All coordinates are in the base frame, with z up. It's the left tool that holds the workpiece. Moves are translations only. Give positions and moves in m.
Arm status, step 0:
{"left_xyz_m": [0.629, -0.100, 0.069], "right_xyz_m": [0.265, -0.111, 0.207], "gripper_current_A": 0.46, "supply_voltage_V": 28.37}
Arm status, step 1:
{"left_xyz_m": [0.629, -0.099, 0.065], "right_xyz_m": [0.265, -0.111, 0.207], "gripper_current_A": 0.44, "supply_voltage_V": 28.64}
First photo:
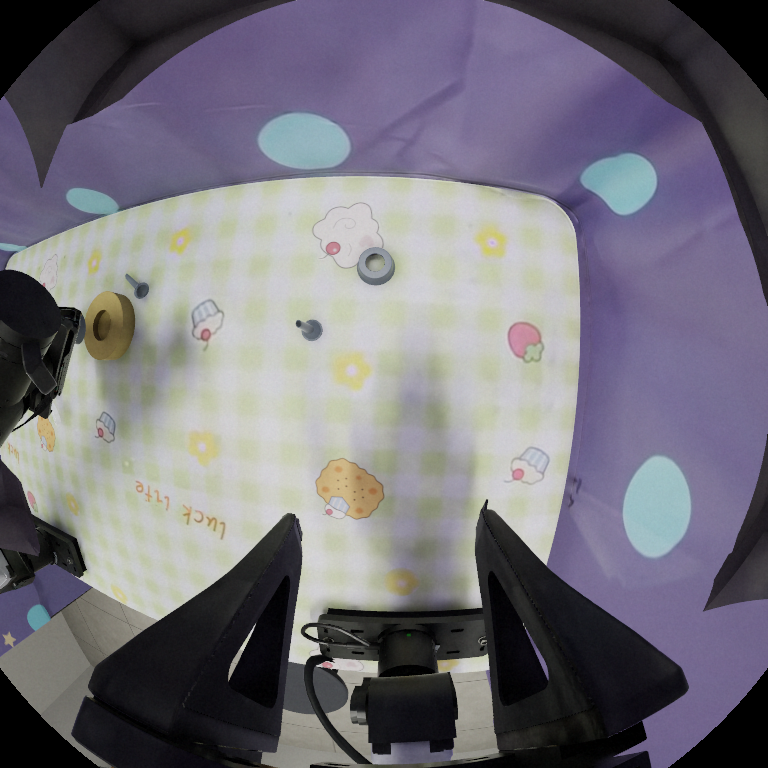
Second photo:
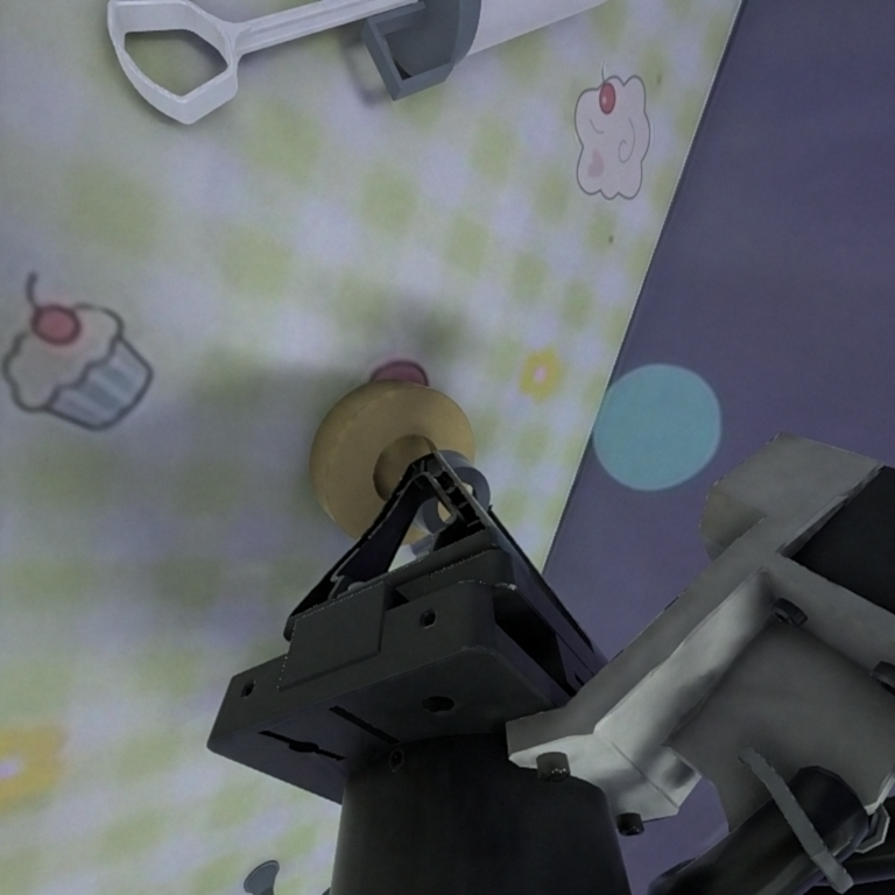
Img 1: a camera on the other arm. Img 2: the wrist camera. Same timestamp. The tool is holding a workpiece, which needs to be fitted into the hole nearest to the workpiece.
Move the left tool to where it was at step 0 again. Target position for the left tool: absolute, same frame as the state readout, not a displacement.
[0.629, -0.100, 0.069]
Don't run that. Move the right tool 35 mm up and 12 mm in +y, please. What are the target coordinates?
[0.265, -0.099, 0.242]
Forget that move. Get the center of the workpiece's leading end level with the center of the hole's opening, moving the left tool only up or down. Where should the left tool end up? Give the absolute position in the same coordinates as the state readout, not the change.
[0.629, -0.099, 0.029]
